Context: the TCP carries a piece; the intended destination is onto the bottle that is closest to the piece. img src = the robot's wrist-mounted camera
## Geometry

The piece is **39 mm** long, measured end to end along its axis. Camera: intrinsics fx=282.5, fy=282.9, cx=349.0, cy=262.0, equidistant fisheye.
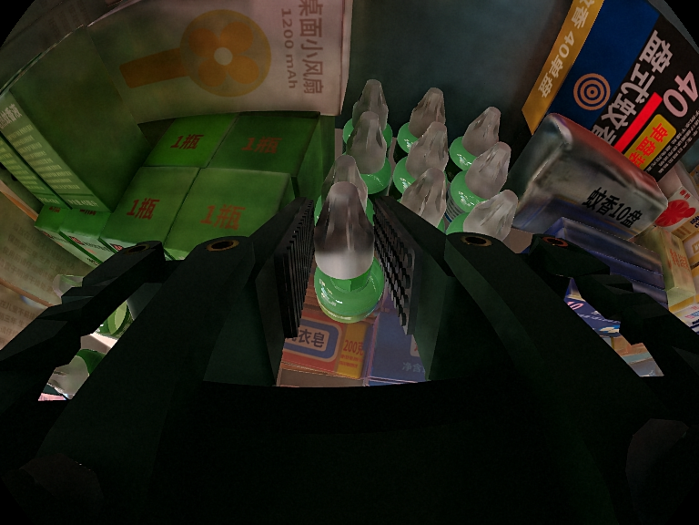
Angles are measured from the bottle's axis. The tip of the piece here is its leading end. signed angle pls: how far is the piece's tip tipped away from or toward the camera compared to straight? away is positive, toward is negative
-13°
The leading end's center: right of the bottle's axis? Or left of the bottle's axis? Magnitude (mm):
3.5 mm left
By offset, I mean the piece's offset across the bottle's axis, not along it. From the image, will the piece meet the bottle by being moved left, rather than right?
No
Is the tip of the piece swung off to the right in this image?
Yes.
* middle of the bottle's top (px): (351, 259)
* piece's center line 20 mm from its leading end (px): (344, 224)
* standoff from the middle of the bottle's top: 5.2 mm
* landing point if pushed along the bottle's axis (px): (344, 259)
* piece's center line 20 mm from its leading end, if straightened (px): (345, 233)
